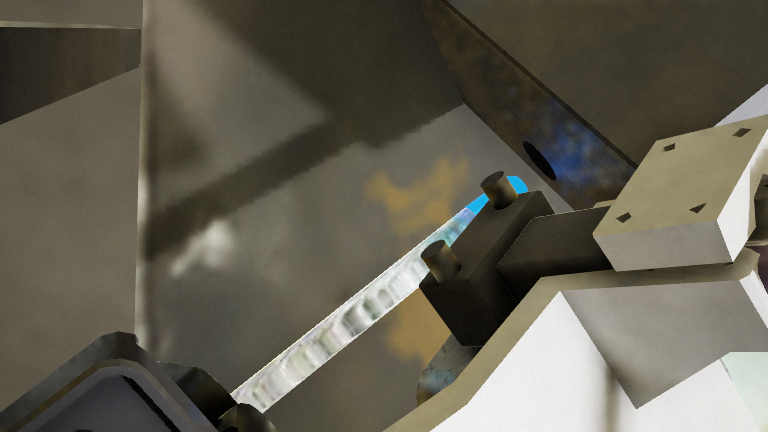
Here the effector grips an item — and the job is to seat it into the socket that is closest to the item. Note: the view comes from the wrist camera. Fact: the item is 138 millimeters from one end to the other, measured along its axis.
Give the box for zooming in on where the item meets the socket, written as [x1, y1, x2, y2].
[400, 110, 570, 280]
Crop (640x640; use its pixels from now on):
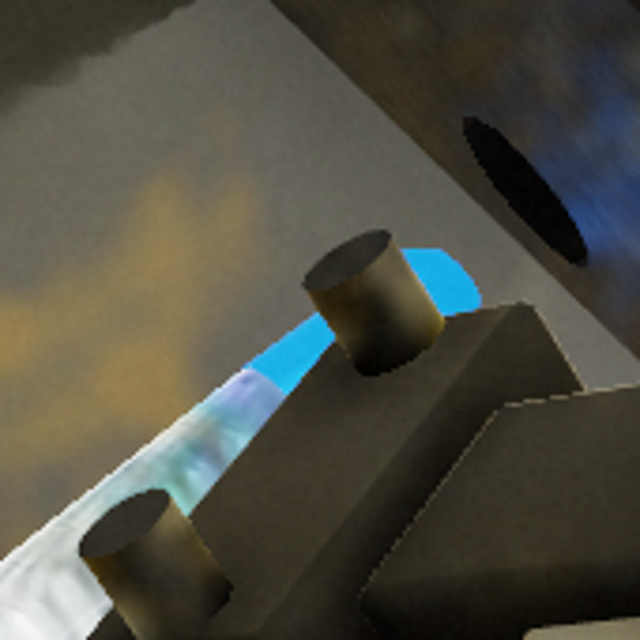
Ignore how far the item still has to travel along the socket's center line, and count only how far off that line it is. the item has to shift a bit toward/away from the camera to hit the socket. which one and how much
toward, 3 mm
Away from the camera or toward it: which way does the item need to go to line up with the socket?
toward
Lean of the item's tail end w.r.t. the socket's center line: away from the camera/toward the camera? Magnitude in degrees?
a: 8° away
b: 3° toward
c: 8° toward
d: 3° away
c
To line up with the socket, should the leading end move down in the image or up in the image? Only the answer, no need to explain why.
Up
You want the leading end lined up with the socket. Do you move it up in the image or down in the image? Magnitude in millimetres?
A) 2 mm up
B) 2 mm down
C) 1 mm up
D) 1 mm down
A
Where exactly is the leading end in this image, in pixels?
(455, 277)
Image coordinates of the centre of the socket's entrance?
(524, 191)
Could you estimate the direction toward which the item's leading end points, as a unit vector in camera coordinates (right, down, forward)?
[0.78, -0.61, 0.14]
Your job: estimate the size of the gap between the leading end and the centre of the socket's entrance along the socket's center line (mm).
7 mm
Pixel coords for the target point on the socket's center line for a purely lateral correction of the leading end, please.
(445, 254)
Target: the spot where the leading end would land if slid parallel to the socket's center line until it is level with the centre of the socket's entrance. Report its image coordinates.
(533, 215)
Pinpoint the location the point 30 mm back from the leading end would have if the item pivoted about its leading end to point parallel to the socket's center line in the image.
(102, 558)
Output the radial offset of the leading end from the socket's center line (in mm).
3 mm
